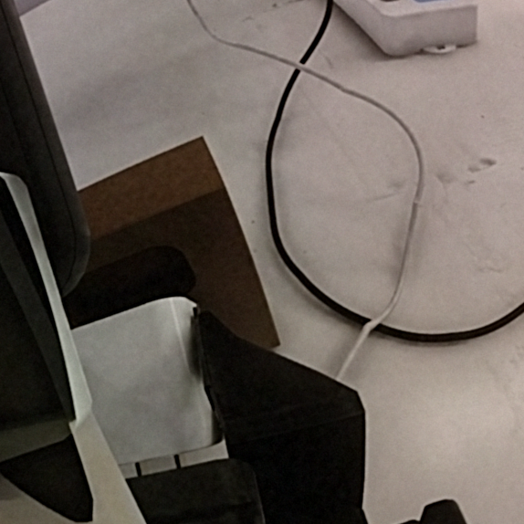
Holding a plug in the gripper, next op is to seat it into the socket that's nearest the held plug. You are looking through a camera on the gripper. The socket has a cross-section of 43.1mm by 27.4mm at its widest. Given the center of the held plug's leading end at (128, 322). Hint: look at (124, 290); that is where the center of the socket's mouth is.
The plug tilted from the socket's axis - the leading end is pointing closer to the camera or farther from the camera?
closer
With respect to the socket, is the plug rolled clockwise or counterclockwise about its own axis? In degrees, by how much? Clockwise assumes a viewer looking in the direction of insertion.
counterclockwise, 3.8°
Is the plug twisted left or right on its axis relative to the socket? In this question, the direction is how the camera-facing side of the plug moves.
left
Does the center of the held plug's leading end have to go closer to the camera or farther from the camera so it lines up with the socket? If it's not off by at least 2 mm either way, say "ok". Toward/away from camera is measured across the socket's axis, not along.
closer
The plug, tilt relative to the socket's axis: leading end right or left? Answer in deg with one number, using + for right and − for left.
-4.9
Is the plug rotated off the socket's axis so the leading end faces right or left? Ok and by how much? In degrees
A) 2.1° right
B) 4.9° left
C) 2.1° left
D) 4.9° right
B
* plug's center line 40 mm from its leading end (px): (157, 448)
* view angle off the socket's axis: 52.9°
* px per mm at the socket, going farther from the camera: 2.0
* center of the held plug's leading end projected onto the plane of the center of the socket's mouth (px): (125, 305)
